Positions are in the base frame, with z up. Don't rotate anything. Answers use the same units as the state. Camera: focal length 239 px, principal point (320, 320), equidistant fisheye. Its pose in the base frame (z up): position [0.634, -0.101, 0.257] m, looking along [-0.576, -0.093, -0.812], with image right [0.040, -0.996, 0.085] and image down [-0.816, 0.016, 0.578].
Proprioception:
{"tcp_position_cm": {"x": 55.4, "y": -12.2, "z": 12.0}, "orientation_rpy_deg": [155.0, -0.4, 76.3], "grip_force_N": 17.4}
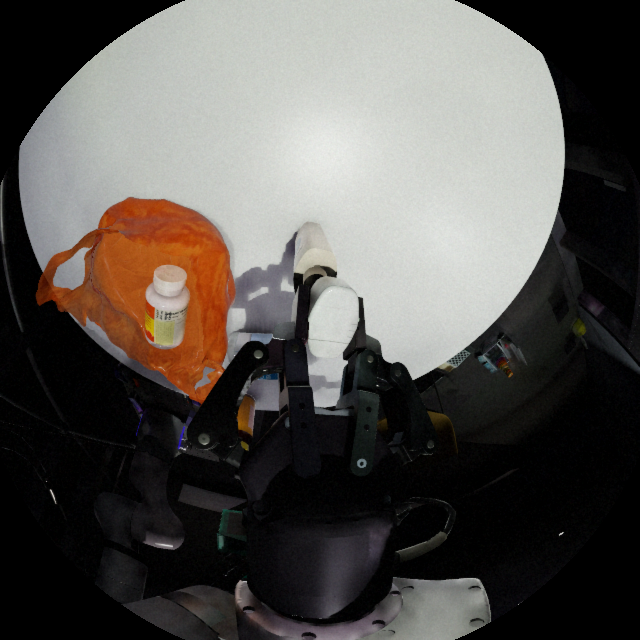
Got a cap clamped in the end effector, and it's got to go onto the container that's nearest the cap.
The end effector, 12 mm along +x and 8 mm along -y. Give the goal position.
{"x": 56.6, "y": -13.0, "z": 12.0}
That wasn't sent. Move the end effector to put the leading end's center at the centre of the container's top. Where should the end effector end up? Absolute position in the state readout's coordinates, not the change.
{"x": 56.3, "y": -11.6, "z": 10.2}
